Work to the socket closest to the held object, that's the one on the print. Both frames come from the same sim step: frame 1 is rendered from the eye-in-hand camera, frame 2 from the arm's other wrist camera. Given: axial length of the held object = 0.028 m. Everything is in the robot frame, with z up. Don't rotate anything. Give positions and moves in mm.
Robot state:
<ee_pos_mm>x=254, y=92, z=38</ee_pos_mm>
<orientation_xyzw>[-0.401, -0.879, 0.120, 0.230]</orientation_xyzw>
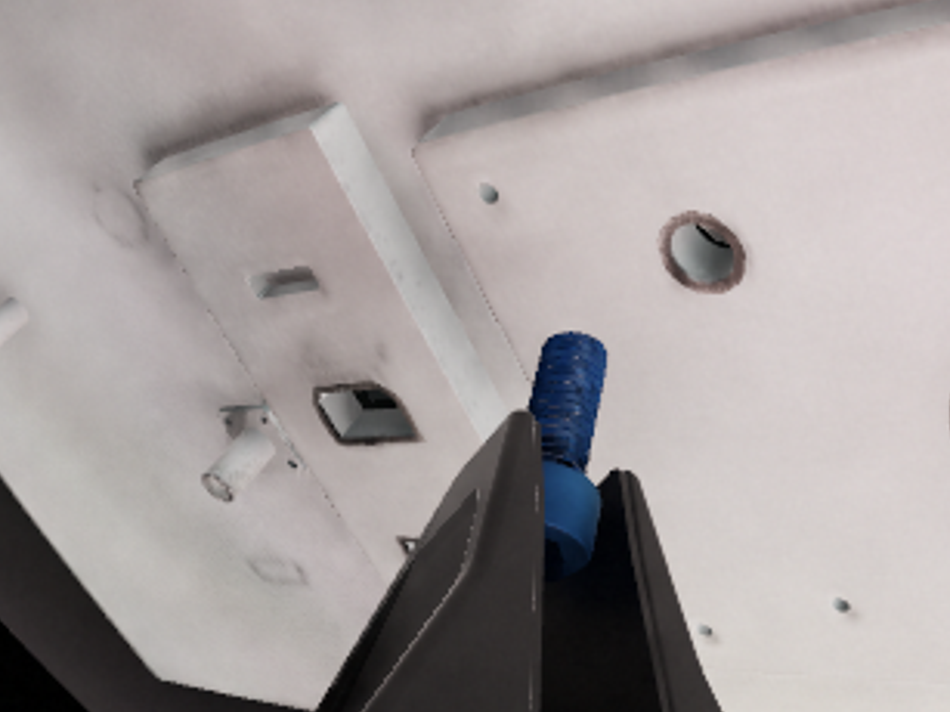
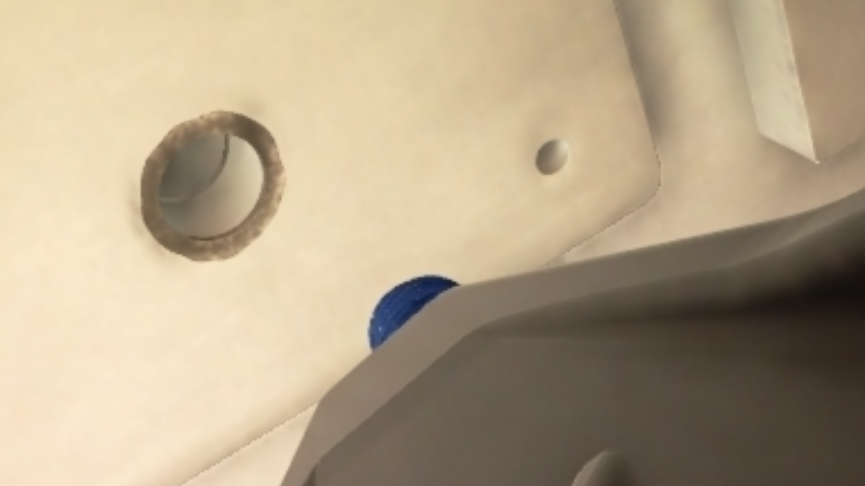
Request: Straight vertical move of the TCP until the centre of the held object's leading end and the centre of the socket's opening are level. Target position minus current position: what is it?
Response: x=0, y=0, z=-26
